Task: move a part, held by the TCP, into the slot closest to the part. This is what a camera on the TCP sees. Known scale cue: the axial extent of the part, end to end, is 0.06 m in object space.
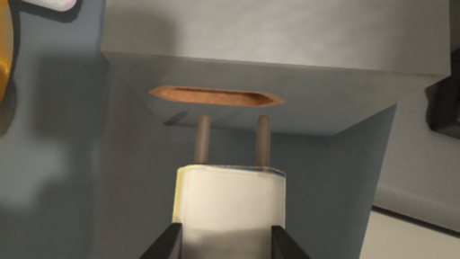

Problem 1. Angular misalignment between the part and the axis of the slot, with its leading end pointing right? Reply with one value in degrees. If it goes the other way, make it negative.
0

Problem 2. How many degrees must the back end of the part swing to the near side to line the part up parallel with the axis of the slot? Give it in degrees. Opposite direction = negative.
-10

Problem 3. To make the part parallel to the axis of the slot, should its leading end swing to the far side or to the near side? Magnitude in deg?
near side, 10 degrees
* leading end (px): (234, 115)
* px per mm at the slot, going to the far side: 0.7
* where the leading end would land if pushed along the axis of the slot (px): (235, 97)
